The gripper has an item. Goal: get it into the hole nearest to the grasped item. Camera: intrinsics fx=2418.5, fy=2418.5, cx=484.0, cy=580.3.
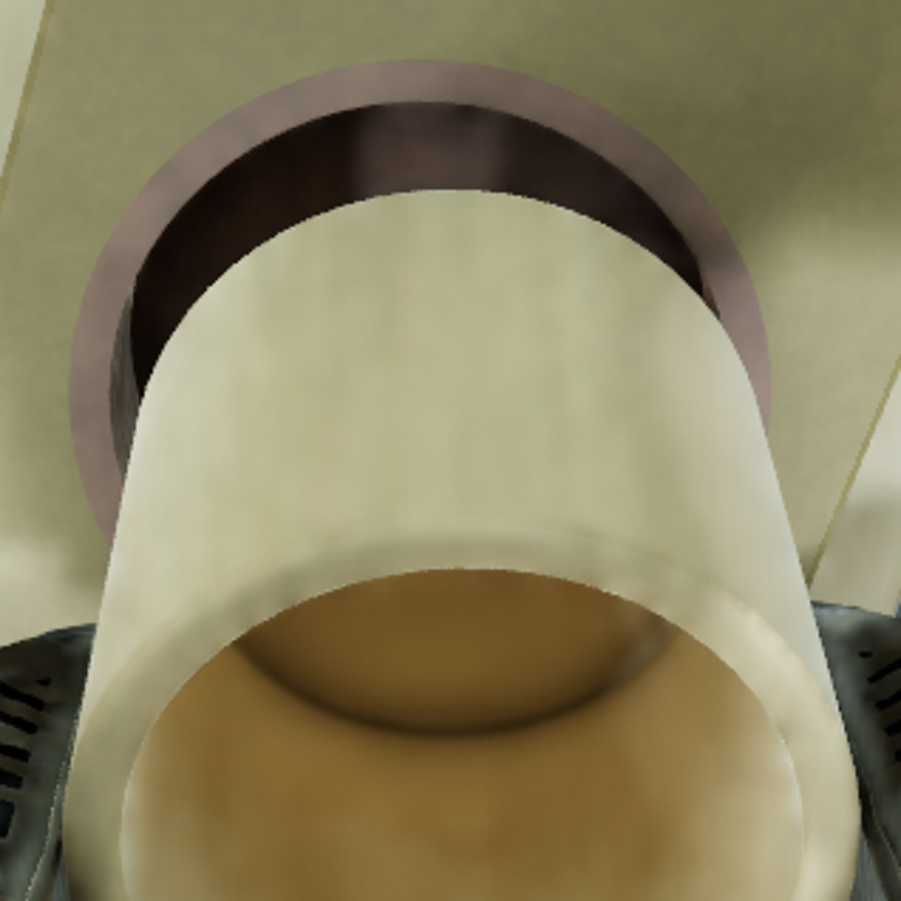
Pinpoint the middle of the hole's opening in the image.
(421,410)
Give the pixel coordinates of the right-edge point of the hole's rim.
(731,397)
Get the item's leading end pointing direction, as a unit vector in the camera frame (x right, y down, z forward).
[-0.03, -0.53, 0.85]
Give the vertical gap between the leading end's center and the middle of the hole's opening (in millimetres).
9
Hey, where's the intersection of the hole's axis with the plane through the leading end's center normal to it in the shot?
(422,442)
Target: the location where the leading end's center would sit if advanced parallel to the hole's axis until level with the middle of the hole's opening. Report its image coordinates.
(447,445)
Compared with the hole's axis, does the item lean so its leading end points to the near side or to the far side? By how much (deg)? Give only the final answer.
8.1° to the near side
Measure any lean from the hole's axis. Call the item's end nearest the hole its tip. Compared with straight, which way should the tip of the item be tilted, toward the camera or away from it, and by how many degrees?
Away from the camera, 8.1°
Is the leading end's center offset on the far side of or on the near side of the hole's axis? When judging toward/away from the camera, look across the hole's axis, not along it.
Far side
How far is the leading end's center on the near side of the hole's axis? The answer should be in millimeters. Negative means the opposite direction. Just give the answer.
-4
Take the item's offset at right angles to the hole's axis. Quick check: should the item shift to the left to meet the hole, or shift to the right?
It should shift to the left.
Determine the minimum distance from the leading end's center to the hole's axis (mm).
4
